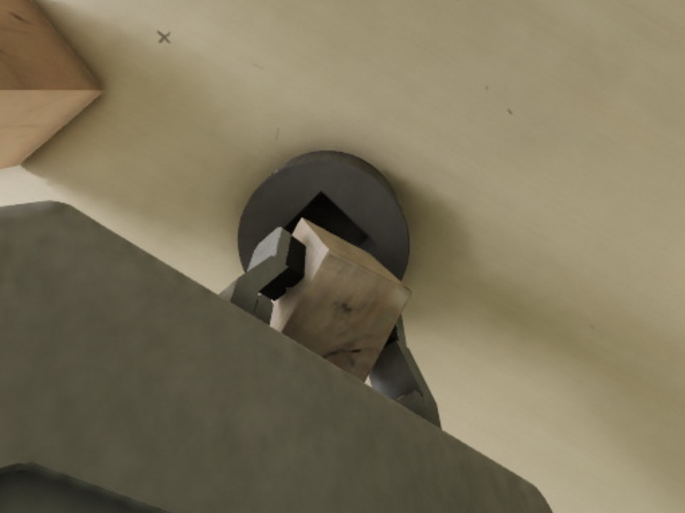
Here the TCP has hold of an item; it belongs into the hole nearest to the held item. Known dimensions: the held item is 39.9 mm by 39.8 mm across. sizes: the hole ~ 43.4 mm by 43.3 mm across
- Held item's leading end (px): [314, 274]
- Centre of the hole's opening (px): [322, 245]
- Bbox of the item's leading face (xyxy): [254, 216, 369, 328]
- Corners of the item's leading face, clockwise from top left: [301, 216], [369, 253], [327, 328], [254, 297]
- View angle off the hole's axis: 25°
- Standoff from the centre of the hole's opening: 29.6 mm
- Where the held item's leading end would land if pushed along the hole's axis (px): [321, 246]
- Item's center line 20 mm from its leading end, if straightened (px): [308, 299]
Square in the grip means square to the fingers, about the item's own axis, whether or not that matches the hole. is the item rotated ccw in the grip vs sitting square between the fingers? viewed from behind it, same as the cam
yes
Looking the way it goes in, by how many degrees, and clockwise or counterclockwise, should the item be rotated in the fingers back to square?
It should be rotated 8° clockwise back to square.
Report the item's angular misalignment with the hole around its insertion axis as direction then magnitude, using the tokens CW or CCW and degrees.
CCW 11
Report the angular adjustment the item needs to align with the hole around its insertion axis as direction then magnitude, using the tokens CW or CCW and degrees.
CW 11
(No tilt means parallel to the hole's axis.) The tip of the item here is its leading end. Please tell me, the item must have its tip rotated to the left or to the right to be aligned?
To the right.
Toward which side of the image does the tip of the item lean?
Left
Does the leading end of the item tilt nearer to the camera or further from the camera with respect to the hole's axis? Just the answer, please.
Further
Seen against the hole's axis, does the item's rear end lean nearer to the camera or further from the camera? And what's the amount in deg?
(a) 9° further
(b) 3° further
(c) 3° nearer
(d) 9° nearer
d
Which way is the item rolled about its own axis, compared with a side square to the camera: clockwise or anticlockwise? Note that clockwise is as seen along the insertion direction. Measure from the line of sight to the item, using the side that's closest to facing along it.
Anticlockwise
